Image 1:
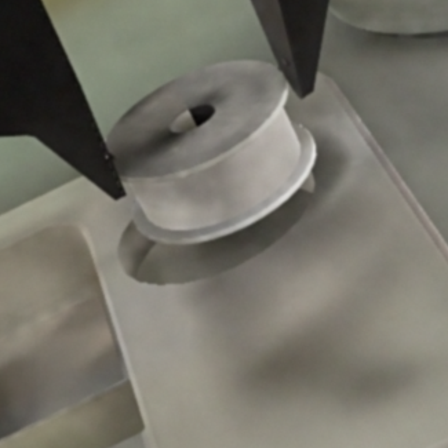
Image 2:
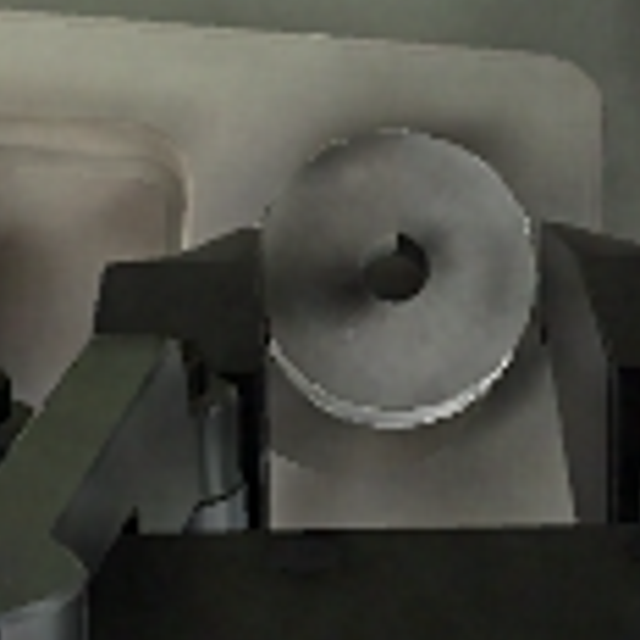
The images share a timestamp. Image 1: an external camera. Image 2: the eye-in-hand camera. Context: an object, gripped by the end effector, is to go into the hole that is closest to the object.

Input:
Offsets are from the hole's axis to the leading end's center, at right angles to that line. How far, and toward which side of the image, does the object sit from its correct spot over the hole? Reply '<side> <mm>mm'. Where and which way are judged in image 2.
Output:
right 3.4mm

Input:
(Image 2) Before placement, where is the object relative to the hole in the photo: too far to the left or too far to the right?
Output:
It's too far to the right.

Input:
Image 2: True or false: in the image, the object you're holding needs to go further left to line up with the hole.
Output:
True

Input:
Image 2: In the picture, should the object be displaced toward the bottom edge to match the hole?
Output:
Yes

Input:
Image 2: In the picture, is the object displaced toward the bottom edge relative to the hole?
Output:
No

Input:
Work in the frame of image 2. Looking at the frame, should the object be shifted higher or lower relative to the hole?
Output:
Lower
